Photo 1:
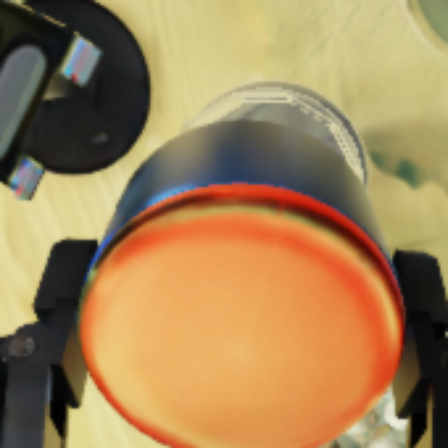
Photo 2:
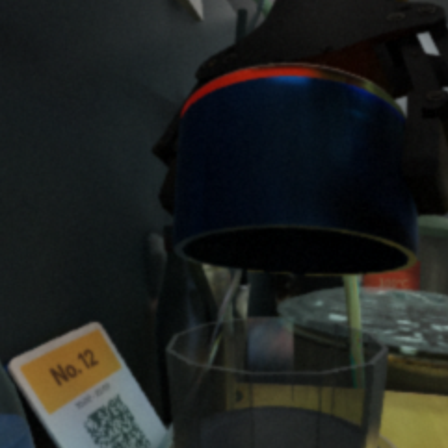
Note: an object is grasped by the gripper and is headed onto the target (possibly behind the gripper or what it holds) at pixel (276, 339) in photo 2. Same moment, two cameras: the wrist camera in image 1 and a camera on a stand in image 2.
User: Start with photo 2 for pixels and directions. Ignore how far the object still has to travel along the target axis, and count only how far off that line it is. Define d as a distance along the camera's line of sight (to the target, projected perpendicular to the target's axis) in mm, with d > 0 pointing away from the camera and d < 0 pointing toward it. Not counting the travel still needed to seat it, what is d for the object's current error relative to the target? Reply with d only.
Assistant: 7.7

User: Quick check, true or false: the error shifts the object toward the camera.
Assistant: False

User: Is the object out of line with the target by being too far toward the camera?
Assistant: No

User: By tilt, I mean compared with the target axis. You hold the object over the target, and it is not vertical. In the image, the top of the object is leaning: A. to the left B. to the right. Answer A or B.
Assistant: B

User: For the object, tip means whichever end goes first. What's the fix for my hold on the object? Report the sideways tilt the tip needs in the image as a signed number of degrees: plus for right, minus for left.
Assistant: 2°

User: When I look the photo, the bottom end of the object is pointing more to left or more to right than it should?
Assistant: left

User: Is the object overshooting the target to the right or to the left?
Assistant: right

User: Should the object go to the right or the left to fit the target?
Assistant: It should go to the left.

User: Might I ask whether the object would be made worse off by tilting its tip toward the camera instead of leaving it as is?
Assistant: Yes

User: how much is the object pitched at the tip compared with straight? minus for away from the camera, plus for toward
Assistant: +16°
